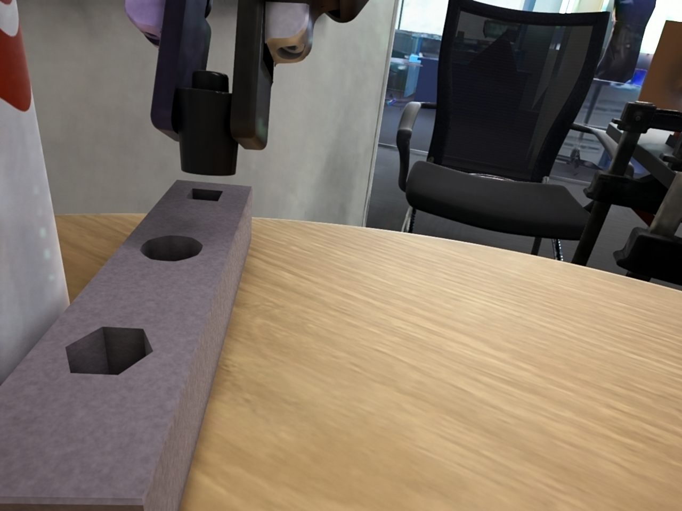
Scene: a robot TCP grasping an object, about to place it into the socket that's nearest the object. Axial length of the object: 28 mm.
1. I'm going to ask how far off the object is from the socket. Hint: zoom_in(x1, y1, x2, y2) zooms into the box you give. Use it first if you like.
zoom_in(50, 50, 310, 310)
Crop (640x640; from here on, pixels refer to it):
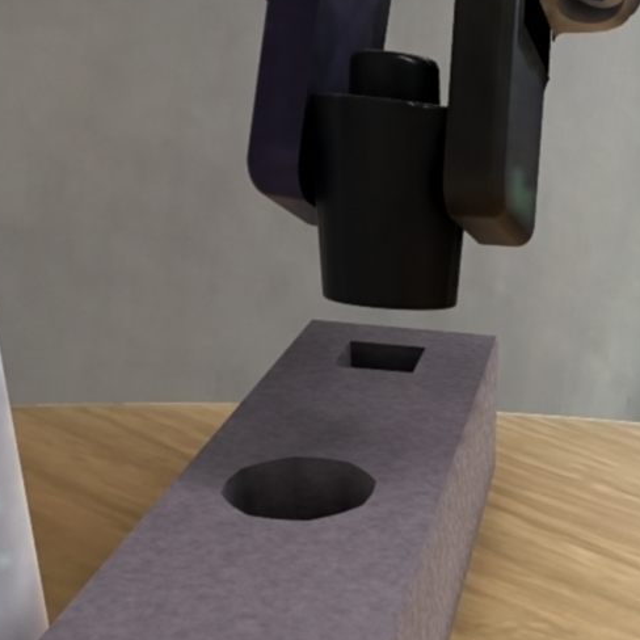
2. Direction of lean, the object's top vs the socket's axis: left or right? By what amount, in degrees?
right, 2°
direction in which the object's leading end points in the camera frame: [-0.10, 0.96, 0.27]
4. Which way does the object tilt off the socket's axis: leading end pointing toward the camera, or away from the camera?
toward
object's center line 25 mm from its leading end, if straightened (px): (387, 83)
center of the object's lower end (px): (390, 301)
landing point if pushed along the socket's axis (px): (393, 485)
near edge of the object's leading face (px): (394, 310)
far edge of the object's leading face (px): (387, 294)
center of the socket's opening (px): (300, 486)
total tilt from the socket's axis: 11°
